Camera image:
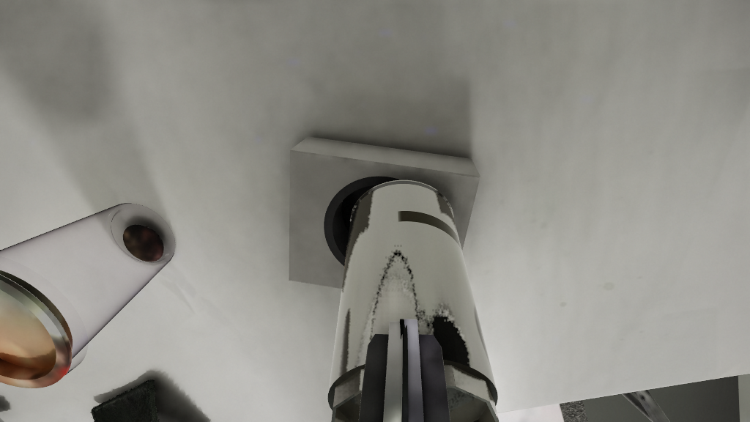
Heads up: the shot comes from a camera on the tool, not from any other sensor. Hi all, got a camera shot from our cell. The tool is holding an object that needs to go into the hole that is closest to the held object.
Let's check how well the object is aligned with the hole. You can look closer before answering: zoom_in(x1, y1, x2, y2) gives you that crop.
zoom_in(270, 110, 530, 370)
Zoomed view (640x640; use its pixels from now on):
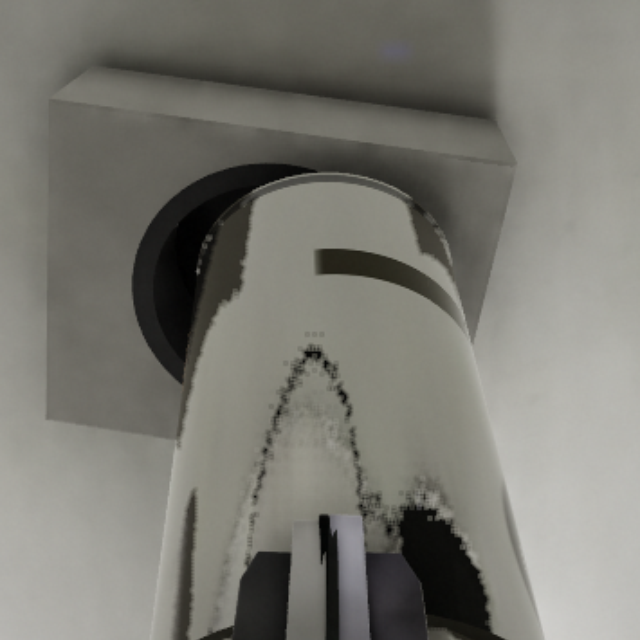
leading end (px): (323, 280)
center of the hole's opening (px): (272, 300)
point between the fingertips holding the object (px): (334, 555)
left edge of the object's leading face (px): (196, 269)
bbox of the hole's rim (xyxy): [153, 185, 395, 402]
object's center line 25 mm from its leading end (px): (326, 339)
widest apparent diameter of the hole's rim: 243 px
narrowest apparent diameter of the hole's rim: 215 px
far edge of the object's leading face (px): (303, 370)
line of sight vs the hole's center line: 28°
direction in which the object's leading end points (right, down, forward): [0.03, -0.60, 0.80]
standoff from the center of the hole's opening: 11.5 mm
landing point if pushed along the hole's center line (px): (324, 264)
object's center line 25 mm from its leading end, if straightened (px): (319, 321)
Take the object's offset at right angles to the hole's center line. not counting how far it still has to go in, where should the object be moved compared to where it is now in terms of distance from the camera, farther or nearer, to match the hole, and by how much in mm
farther, 15.0 mm
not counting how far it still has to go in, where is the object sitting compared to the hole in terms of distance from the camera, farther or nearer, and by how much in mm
nearer, 15.0 mm
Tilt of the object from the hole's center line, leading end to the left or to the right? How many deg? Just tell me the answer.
6° left
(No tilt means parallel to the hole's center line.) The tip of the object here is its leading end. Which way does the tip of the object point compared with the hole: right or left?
Left
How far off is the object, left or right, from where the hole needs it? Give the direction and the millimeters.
14.0 mm right
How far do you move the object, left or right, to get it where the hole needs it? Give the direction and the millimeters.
14.0 mm left
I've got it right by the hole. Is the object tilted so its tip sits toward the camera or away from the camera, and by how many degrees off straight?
Tip toward the camera, 12°
